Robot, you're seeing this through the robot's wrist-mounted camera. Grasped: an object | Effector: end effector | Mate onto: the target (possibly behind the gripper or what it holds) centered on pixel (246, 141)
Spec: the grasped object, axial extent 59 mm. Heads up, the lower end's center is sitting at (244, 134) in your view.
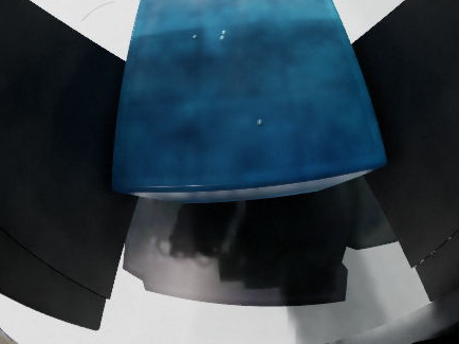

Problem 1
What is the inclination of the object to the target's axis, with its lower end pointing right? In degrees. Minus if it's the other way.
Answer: 0

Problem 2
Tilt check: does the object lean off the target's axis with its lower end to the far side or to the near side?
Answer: far side

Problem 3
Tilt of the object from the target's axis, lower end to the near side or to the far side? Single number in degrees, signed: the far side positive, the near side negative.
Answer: 5
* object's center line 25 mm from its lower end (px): (243, 112)
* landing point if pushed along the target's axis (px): (245, 141)
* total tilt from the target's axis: 5°
